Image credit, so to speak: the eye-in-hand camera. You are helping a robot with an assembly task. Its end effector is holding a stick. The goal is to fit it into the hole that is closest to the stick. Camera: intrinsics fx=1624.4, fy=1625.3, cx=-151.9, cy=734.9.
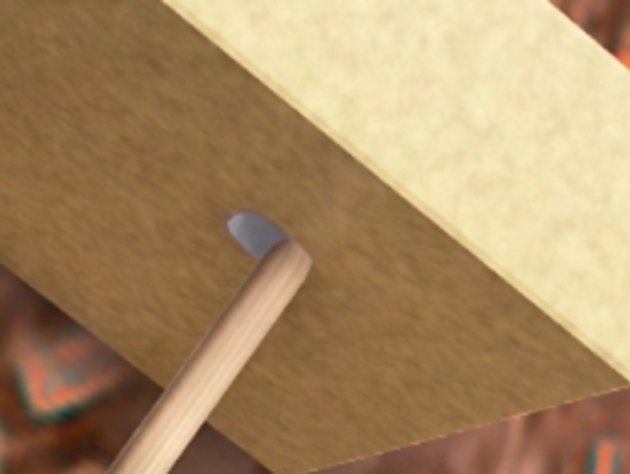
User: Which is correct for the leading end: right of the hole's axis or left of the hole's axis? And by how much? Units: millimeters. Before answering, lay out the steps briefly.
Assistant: Leading end at (293, 252), hole at (266, 243)
Gap along the axis ≈ 0.2 mm
Pushed straight in, it lands at (294, 251)
Its miss has a component of 27.7 px right
Scale that way ≈ 9.08 px/mm
Offset = 27.7 / 9.08 = 3.1 mm
Final answer: 3.1 mm right

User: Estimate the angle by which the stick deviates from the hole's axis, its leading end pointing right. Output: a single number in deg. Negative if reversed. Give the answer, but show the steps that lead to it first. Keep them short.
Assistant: Leading end at (293, 252)
20 mm back along its center line: (189, 398)
If it were straight, that would be at (191, 401)
The difference has a component of 3.3 px left
At about 9.19 px/mm, that's 3.3 / 9.19 = 0.4 mm
Its back end leans asin(0.4 / 20) = 1° that way, so its leading end points right
Final answer: +1

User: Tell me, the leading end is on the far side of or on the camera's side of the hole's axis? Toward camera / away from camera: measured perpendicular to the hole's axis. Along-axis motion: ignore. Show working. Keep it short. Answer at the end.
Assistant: Leading end at (293, 252), hole at (266, 243)
Gap along the axis ≈ 0.2 mm
Pushed straight in, it lands at (294, 251)
Its miss has a component of 8.9 px towards the camera
Scale that way ≈ 4.03 px/mm
Offset = 8.9 / 4.03 = 2.2 mm
Final answer: camera's side
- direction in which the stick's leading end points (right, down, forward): [0.58, -0.81, 0.06]
